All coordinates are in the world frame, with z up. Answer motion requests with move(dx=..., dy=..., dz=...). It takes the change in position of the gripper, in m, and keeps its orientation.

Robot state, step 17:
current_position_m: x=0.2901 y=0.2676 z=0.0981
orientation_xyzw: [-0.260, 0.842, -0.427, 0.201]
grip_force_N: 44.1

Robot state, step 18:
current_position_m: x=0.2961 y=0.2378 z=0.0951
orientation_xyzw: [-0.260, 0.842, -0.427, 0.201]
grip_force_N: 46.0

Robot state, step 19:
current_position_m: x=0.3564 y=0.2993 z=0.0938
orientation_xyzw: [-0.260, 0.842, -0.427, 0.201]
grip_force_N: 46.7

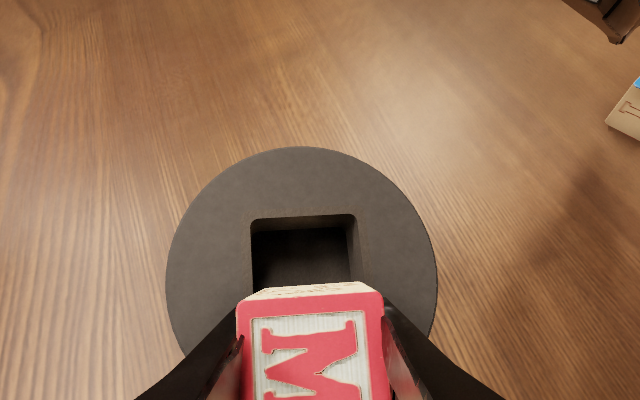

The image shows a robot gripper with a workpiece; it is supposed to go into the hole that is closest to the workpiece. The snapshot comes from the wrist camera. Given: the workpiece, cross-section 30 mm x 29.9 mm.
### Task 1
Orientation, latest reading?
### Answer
[-0.260, 0.842, -0.427, 0.201]
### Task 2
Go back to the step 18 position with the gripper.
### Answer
move(dx=-0.0603, dy=-0.0615, dz=0.0013)
